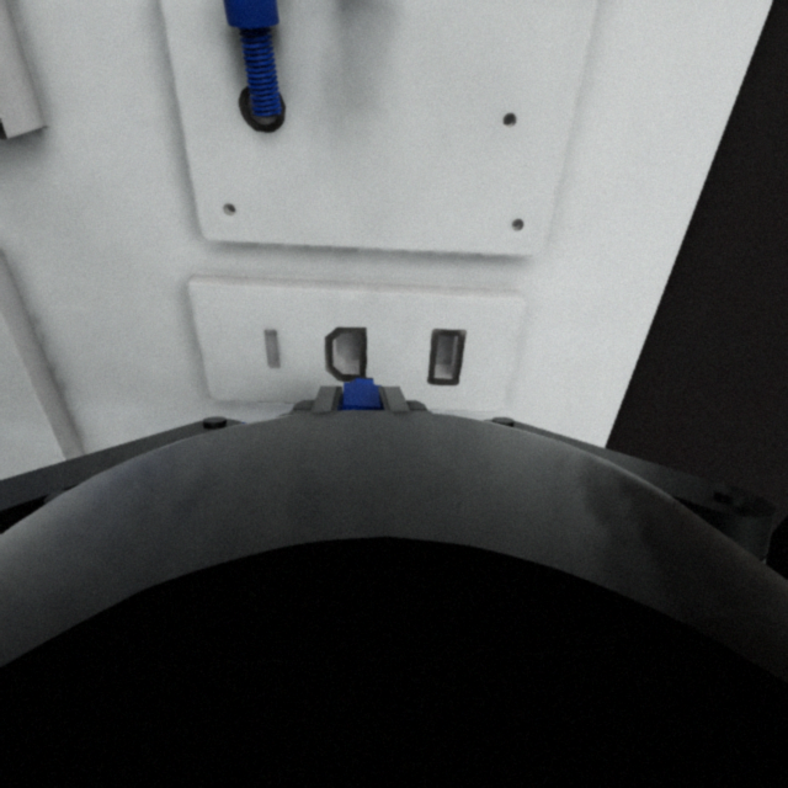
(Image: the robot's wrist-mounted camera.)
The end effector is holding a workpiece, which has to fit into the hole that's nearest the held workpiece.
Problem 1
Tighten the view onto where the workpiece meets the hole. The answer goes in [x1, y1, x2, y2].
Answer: [300, 310, 450, 460]
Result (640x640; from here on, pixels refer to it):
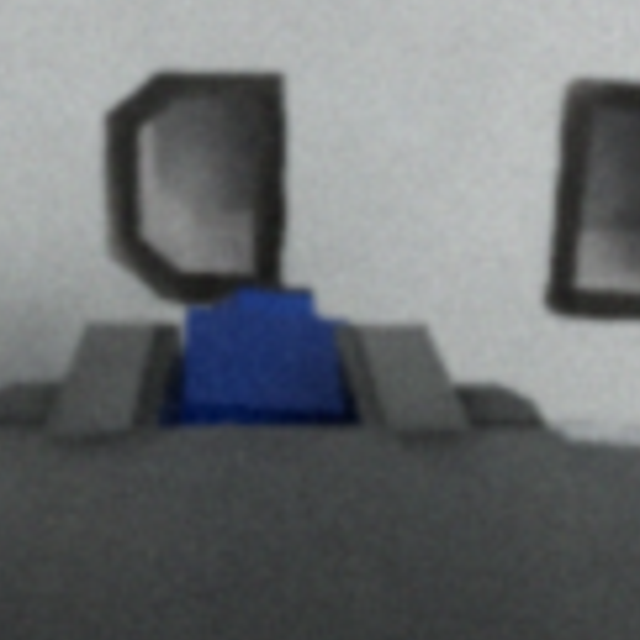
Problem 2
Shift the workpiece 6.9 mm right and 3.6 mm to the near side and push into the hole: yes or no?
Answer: No. That move goes the wrong way. Swing the workpiece's back end 3 degrees left and 11 degrees to the far side, pivoting on its leading end. Move the workpiece 6.9 mm left and 3.6 mm to the near side. Then push it straight in.
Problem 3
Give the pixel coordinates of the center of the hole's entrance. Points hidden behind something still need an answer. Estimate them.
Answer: [196, 189]
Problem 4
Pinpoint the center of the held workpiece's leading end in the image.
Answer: [254, 376]
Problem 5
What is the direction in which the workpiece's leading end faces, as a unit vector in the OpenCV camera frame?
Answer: [-0.06, -0.43, 0.90]
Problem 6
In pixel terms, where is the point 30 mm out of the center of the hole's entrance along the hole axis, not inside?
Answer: [160, 398]
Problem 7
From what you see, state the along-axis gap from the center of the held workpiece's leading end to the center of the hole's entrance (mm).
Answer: 21.0 mm
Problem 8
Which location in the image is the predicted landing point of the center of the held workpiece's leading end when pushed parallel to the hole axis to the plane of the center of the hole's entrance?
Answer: [270, 234]
